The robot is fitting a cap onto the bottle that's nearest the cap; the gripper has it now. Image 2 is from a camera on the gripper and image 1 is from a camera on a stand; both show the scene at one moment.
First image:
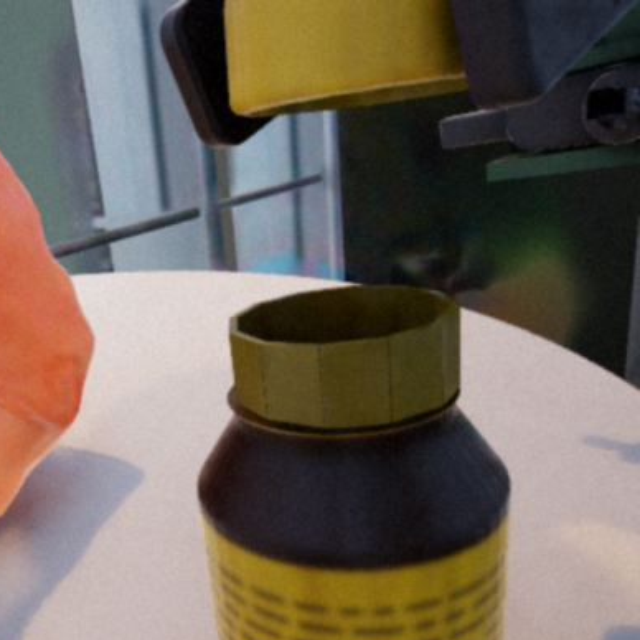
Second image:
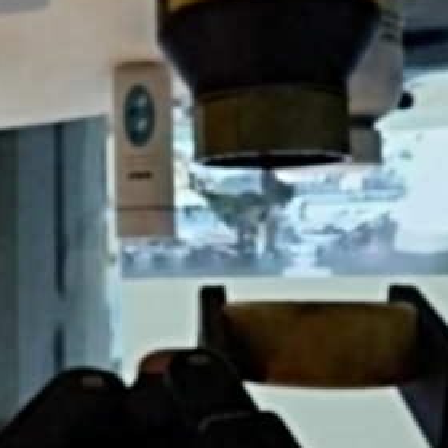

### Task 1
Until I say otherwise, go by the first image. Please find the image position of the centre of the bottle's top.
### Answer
[336, 311]

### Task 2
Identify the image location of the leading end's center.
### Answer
[381, 98]

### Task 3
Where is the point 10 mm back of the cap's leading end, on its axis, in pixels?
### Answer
[380, 20]

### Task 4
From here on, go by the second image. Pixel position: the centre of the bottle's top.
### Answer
[271, 163]

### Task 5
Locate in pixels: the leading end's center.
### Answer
[314, 301]

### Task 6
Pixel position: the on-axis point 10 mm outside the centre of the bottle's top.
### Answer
[273, 206]

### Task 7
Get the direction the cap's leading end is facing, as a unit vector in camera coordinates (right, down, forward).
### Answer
[0.01, -0.99, 0.15]

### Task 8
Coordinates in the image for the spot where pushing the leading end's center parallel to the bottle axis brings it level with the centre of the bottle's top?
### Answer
[308, 161]

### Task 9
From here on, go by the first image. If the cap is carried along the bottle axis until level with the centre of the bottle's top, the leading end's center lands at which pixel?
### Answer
[387, 313]

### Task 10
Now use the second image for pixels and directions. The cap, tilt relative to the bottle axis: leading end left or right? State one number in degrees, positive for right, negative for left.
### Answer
1

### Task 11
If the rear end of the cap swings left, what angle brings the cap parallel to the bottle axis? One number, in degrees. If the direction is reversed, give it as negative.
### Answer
-1

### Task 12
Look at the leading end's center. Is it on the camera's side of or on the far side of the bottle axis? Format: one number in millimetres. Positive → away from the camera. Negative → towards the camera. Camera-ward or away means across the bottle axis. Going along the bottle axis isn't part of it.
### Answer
-0.5

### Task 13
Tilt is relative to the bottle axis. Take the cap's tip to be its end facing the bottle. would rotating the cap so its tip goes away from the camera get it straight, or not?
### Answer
no

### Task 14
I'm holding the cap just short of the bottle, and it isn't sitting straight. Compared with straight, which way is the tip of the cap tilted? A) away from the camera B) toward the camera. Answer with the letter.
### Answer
A

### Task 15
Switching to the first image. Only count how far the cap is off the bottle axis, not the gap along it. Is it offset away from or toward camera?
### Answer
Toward

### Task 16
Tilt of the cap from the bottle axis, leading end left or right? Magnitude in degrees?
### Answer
1° left

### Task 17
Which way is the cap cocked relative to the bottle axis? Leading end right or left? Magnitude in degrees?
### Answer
1° left
